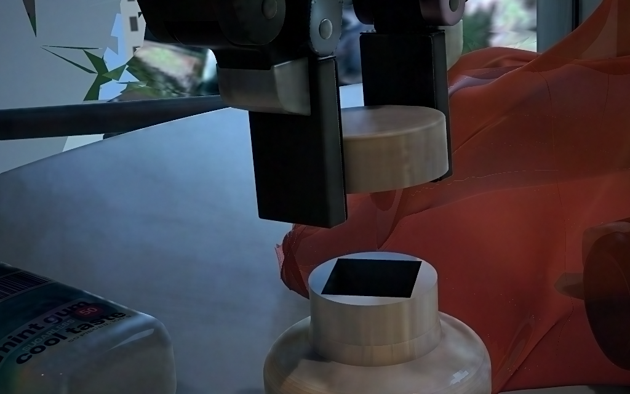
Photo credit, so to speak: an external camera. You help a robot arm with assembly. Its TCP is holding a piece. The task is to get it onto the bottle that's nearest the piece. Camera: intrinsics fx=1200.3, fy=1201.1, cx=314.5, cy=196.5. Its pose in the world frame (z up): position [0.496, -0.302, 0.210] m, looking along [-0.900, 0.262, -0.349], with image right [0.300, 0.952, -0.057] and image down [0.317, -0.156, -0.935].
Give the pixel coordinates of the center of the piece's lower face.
[365, 173]
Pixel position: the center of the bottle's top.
[372, 277]
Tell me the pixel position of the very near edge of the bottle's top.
[373, 305]
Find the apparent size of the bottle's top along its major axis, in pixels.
129 px
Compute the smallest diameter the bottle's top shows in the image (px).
53 px
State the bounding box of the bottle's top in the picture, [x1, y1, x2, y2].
[308, 251, 437, 305]
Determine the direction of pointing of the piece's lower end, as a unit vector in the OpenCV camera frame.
[0.09, 0.97, 0.24]
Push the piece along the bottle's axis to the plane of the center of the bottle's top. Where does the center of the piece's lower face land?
[369, 264]
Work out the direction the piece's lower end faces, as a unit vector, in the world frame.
[0.12, 0.00, -0.99]
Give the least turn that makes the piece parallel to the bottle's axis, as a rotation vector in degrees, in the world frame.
[0, 7, 0]
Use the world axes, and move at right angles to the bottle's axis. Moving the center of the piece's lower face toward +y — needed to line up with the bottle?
no
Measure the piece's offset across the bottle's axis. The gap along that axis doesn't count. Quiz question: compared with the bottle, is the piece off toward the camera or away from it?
Away from it
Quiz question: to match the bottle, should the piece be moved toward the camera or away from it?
Toward it
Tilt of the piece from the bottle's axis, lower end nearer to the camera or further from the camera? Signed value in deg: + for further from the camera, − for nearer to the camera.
-6.4
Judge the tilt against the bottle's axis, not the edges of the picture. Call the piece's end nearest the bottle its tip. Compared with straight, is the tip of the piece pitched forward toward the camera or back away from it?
The tip is pitched forward toward the camera.
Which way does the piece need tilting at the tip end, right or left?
Left
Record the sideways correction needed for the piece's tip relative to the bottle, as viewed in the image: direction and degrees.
Left, 1.9°
